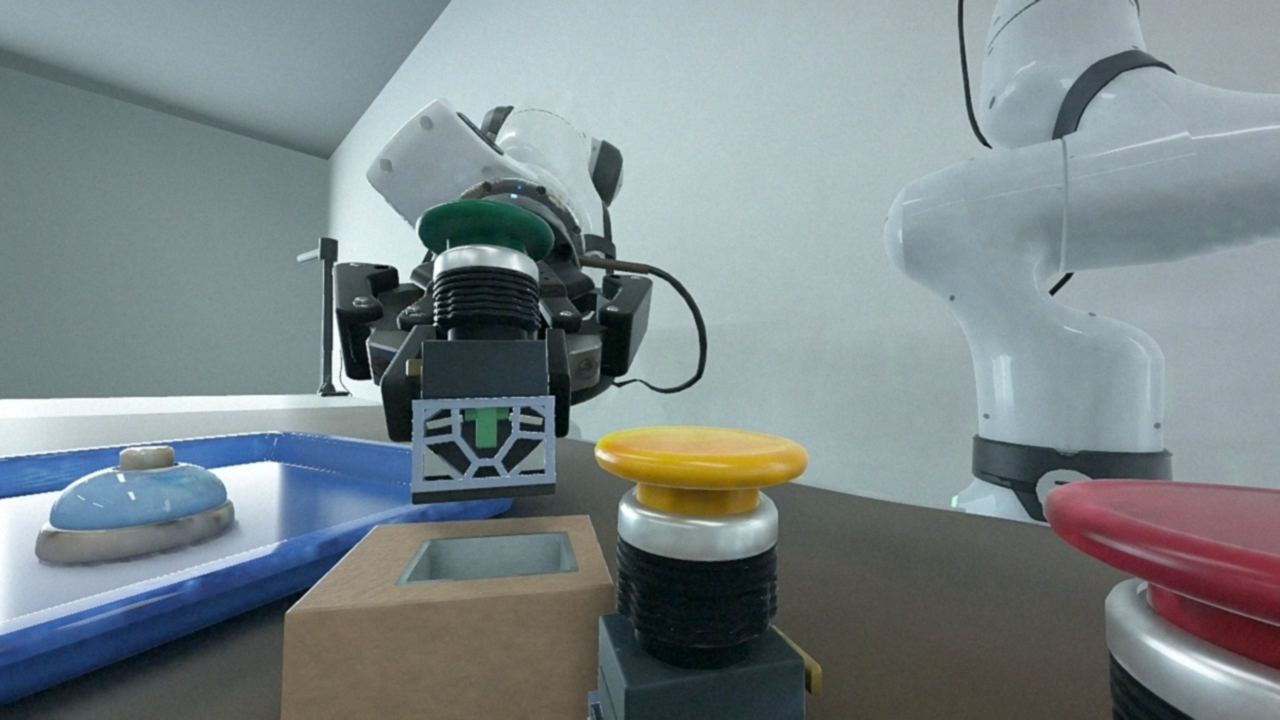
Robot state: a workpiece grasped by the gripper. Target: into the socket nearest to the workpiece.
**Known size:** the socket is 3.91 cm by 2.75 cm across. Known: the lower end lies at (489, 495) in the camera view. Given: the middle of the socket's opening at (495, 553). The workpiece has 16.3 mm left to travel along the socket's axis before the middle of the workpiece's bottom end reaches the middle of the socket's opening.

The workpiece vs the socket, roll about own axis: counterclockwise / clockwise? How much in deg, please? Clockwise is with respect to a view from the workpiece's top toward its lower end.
1° counterclockwise
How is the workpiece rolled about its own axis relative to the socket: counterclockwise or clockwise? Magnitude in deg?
1° counterclockwise
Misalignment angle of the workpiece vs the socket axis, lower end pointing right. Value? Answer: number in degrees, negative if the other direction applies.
+1
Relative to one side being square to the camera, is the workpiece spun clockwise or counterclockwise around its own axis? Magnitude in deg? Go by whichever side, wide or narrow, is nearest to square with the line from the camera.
4° clockwise
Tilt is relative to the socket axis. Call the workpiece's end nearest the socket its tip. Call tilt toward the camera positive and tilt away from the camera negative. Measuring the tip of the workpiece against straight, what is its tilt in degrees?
+8°
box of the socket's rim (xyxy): [405, 532, 570, 582]
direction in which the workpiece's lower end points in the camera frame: [0.04, 0.99, -0.16]
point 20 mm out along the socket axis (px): (497, 481)
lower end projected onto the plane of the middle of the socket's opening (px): (487, 554)
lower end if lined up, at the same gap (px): (497, 494)
